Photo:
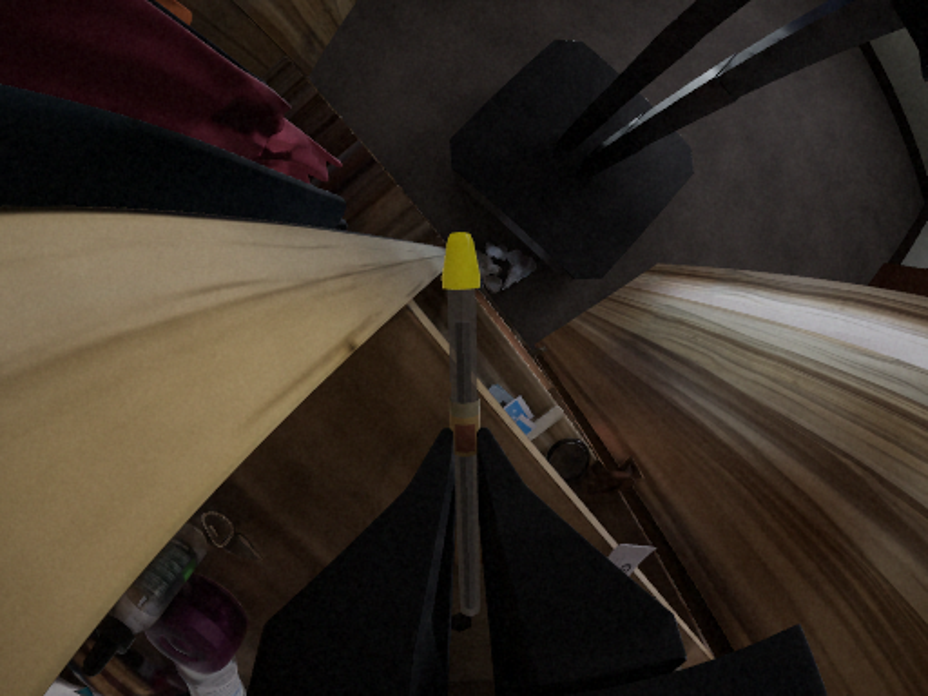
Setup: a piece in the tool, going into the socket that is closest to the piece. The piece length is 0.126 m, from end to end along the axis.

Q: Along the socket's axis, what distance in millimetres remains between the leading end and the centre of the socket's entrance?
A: 13.4 mm
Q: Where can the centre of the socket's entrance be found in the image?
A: (459, 622)
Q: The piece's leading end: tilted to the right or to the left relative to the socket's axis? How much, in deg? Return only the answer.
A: 1 deg left
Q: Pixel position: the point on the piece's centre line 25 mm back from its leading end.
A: (468, 564)
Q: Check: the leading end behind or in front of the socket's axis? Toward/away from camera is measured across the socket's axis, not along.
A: in front
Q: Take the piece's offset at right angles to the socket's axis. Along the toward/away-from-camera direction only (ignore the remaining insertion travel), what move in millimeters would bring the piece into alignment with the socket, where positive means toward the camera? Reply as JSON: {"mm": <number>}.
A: {"mm": -4.8}
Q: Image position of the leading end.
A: (470, 610)
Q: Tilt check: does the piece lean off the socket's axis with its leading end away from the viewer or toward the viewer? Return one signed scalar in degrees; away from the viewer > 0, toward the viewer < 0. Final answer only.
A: 0
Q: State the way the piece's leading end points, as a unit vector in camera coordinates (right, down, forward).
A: [0.03, 0.97, 0.24]
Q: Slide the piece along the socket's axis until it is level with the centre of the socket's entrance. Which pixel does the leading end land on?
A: (471, 630)
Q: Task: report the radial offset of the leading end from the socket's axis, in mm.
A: 6.4
